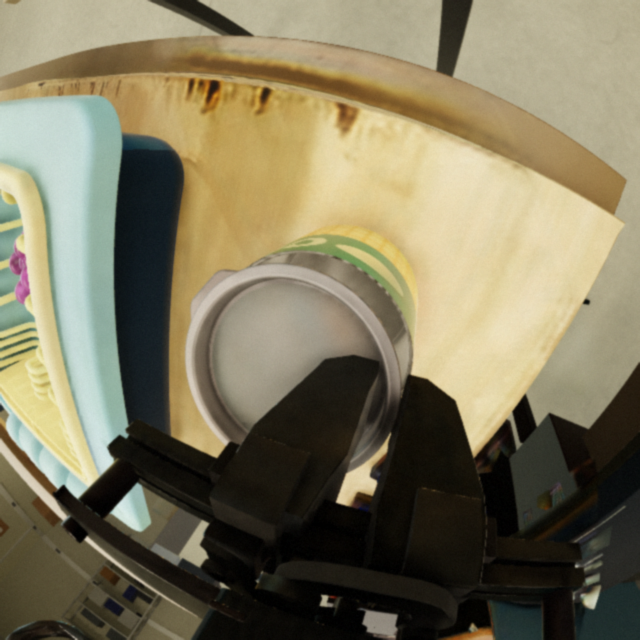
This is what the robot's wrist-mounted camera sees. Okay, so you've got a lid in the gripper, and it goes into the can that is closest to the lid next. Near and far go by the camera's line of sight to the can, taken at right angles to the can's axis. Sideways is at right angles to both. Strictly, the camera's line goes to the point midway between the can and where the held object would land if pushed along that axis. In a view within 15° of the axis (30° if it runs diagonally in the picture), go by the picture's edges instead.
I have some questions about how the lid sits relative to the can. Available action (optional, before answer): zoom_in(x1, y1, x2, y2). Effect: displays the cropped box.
zoom_in(180, 180, 510, 510)
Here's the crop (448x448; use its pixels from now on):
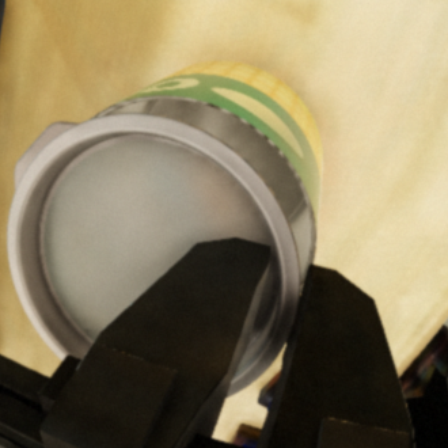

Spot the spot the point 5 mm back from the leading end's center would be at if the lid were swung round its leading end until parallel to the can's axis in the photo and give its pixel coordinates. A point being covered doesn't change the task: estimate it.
(142, 276)

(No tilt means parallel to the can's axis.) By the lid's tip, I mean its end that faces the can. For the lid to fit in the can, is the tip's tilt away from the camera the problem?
Yes

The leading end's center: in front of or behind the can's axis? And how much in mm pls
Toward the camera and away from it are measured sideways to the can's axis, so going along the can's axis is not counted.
behind, 2 mm

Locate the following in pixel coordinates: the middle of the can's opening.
(176, 231)

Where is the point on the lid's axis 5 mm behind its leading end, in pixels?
(142, 273)

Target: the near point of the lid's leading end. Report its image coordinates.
(225, 156)

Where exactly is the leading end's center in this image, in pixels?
(151, 264)

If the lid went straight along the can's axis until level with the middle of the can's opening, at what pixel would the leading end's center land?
(169, 237)

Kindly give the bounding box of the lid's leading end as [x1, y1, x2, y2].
[42, 130, 282, 372]

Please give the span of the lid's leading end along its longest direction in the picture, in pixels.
256 px

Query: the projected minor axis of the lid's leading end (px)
224 px
